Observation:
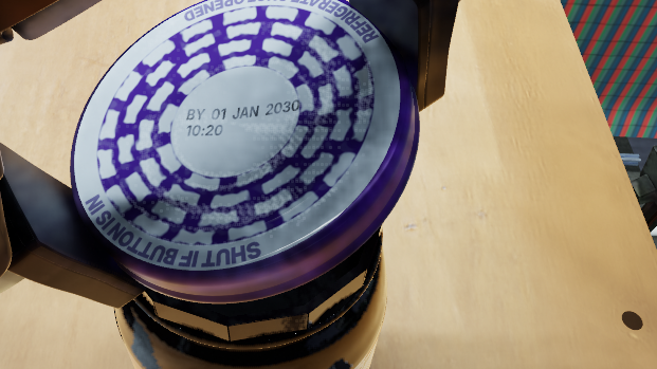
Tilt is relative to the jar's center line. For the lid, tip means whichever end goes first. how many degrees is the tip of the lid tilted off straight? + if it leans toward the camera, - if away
-5°
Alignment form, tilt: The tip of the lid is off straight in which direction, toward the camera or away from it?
The tip is off straight by 5° away from the camera.
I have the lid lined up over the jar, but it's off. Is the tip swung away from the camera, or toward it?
Away from the camera.
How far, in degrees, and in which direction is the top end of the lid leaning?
18° to the left
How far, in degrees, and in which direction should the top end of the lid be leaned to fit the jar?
18° to the right
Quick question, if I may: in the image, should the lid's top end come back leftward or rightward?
It should come back 18° rightward.
